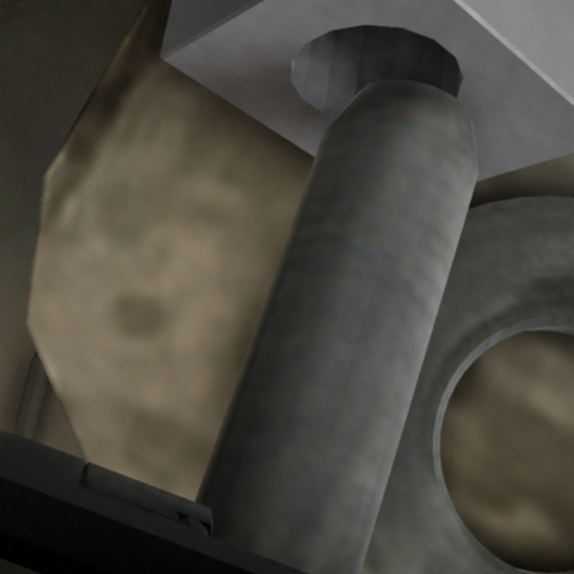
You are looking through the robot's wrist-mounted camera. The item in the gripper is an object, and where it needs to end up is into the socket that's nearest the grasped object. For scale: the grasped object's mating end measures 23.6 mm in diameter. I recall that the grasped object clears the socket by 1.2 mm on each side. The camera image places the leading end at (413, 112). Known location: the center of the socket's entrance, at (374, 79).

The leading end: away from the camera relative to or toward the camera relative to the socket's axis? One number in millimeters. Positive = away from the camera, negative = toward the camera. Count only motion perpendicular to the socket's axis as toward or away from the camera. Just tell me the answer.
+1.4
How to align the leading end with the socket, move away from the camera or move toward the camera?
toward
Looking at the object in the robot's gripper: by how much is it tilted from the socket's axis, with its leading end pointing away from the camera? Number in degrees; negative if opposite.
-3
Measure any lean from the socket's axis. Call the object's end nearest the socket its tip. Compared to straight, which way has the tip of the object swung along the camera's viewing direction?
Toward the camera
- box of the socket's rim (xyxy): [291, 25, 461, 124]
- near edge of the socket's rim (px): (379, 24)
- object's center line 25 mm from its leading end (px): (366, 257)
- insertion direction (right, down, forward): [0.18, -0.92, 0.35]
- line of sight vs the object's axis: 60°
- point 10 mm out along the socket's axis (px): (367, 134)
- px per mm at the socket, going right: 6.5
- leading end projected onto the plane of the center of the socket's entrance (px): (415, 87)
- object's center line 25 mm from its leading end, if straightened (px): (397, 259)
